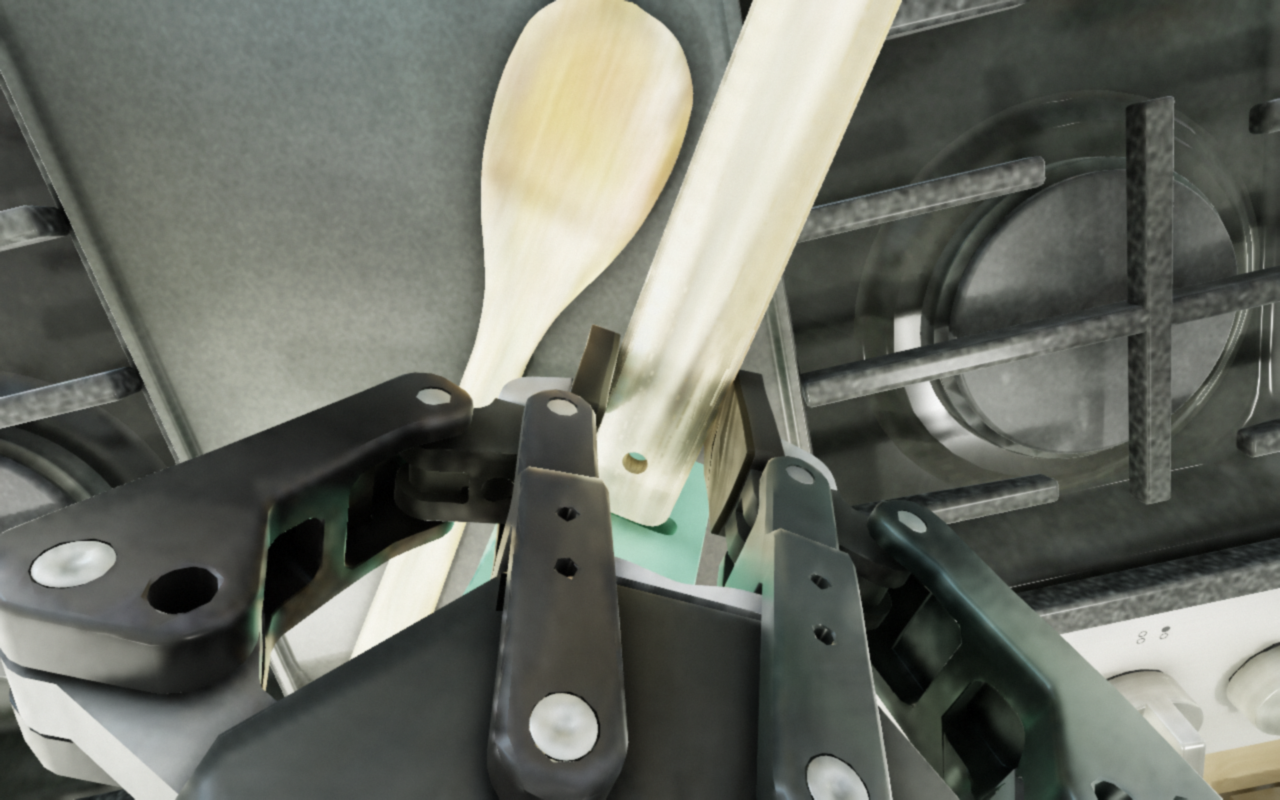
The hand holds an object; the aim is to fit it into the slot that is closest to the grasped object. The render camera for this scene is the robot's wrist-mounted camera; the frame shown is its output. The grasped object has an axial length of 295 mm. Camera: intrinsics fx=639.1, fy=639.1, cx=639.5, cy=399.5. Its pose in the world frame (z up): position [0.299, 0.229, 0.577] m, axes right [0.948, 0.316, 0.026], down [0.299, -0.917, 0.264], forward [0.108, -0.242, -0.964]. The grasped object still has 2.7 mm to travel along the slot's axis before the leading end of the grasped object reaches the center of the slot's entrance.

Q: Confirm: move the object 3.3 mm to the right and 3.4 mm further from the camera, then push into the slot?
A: Yes. It's already straight, so go ahead.
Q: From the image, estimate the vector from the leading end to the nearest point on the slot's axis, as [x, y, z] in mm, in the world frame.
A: [3.9, 1.0, -2.5]
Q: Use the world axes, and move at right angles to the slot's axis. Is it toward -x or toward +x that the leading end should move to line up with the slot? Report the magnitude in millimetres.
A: 3.9 mm +x
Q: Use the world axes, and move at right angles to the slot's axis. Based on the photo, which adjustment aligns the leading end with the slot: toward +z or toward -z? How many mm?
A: 2.5 mm -z
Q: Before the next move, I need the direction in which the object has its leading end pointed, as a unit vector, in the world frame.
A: [0.01, -0.94, -0.35]
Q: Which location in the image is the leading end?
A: (616, 506)
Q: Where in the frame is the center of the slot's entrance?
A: (629, 510)
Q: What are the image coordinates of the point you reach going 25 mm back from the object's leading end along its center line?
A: (645, 436)
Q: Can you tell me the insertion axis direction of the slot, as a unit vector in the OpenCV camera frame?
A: [-0.30, 0.76, 0.58]
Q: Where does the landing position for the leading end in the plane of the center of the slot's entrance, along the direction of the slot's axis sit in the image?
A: (613, 513)
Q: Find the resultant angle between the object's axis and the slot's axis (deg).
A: 1
